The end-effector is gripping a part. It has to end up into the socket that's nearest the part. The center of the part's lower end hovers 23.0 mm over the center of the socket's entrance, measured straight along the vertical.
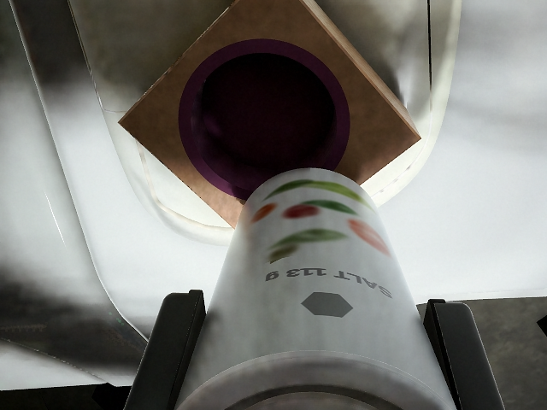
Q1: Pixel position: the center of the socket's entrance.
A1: x=263, y=126
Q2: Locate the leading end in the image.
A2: x=309, y=238
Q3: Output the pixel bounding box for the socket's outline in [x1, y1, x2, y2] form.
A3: [191, 52, 336, 192]
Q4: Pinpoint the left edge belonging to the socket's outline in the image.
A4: x=190, y=121
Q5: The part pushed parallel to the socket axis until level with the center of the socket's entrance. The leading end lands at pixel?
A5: x=309, y=200
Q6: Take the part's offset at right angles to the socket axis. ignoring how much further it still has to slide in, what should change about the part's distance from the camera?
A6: make it closer
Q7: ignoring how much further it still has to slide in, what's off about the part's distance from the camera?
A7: it's too far
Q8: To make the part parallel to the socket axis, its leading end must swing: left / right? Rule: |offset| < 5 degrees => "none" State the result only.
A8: none
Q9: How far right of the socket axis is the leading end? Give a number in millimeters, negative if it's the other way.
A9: 15.9
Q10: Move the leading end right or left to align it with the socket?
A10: left
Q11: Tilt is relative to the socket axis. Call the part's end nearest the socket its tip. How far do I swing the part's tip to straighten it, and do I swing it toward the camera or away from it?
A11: 9.5°, toward the camera
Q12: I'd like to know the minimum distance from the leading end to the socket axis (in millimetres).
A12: 28.3
